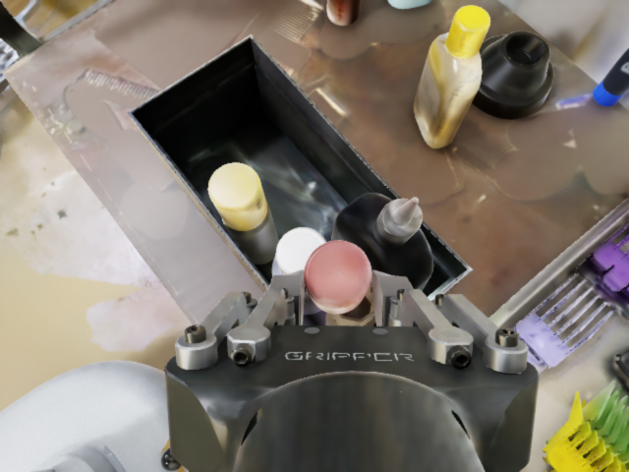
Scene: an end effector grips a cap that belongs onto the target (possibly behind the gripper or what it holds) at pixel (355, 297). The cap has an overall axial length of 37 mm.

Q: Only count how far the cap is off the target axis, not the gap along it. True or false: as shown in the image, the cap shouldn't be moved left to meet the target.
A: True

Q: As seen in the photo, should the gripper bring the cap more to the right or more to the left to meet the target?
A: It should bring it more to the right.

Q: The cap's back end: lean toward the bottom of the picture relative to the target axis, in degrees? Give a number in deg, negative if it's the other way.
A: 5

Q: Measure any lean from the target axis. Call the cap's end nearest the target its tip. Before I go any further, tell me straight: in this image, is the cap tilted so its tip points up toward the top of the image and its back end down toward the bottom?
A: Yes

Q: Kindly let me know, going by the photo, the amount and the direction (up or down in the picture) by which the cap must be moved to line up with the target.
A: Down, 5.9 mm

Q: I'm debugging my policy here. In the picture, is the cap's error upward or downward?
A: Upward
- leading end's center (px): [337, 283]
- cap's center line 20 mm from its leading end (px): [338, 278]
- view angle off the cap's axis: 8°

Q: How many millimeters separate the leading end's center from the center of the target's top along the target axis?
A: Hard to tell when looking along the axis: about 0 to 20 mm. A look from the side would help.
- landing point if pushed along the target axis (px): [336, 286]
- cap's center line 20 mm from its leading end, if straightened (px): [338, 274]
